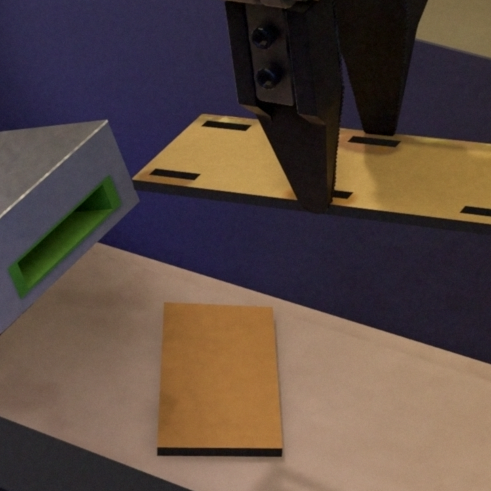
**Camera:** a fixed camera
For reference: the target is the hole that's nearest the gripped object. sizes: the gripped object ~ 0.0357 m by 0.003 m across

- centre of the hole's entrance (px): (66, 235)
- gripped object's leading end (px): (168, 151)
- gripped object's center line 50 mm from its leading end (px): (345, 171)
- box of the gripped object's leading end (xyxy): [131, 113, 204, 189]
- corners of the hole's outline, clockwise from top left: (17, 263), (102, 184), (112, 209), (28, 288)
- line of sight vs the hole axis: 50°
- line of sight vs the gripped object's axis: 59°
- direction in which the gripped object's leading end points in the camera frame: [-0.85, -0.13, 0.51]
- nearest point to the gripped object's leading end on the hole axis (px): (141, 229)
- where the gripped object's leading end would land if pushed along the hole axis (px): (94, 158)
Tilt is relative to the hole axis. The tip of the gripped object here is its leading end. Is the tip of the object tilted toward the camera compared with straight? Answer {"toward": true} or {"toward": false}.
{"toward": true}
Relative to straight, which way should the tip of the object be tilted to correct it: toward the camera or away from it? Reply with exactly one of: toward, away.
away
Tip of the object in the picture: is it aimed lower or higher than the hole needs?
higher
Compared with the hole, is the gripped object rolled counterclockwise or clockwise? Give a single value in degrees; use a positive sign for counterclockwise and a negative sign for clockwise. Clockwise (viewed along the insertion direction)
-1
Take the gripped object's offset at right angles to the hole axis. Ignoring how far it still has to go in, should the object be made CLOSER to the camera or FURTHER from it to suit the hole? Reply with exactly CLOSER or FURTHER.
CLOSER
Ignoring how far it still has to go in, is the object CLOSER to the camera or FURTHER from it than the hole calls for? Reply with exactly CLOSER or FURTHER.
FURTHER
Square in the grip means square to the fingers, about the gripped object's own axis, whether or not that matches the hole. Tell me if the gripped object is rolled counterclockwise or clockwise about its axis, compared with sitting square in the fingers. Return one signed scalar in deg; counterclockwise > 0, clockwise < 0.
-2
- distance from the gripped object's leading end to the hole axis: 23.5 mm
